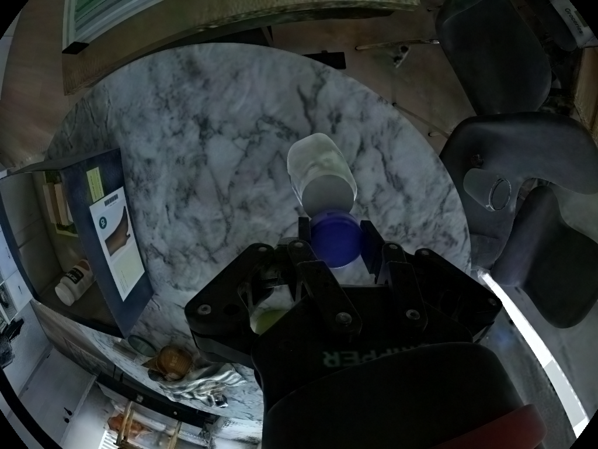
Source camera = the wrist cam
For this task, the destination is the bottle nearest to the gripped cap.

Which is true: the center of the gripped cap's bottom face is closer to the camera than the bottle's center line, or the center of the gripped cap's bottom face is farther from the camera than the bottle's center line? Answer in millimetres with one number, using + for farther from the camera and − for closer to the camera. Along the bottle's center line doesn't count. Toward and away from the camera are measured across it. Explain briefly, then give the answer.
Leading end at [332, 234], bottle at [328, 200]
Gap along the axis ≈ 2.8 mm
Pushed straight on, it lands at [332, 232]
Its miss has a component of 32.3 px farther from the camera
Scale that way ≈ 1.29 px/mm
Offset = 32.3 / 1.29 = 25.0 mm
So: +25.0
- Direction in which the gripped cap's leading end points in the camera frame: [0.00, -0.44, 0.90]
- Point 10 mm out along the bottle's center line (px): [329, 205]
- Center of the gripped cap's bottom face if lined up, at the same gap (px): [328, 201]
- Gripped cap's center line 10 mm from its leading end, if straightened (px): [334, 241]
